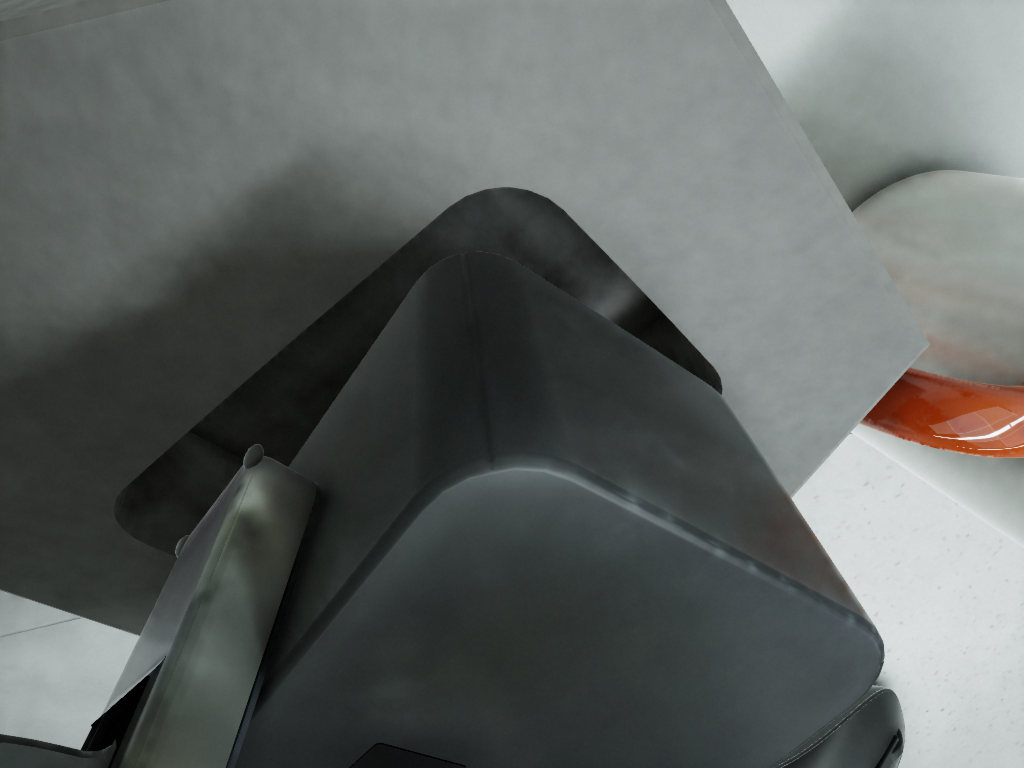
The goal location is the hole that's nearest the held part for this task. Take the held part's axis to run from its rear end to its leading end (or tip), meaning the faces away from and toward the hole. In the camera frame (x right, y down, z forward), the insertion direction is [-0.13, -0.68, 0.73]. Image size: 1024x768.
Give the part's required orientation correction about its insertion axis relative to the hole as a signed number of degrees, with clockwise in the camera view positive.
12°

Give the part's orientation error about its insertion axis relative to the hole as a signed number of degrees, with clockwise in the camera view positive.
-12°

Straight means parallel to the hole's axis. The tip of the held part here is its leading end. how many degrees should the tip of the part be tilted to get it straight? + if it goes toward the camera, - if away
+12°

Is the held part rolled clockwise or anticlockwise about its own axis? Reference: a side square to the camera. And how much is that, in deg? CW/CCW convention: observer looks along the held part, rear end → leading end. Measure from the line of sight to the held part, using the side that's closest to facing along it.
Clockwise, 36°

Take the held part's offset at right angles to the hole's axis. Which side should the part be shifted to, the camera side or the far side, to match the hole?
The camera side, 5.8 mm.

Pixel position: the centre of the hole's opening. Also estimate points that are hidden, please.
(416, 459)

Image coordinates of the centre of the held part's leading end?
(448, 530)

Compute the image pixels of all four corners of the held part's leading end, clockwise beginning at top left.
(457, 219), (753, 411), (442, 731), (167, 639)

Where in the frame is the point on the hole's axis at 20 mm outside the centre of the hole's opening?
(421, 581)

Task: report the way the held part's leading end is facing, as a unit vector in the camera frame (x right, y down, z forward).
[-0.11, -0.51, 0.85]

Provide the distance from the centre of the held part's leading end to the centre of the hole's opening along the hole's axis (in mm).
8.5 mm

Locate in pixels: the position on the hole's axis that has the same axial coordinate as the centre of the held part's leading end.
(418, 507)

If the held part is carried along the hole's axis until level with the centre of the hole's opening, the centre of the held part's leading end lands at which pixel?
(444, 483)

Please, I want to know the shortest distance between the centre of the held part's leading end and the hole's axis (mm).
6.9 mm
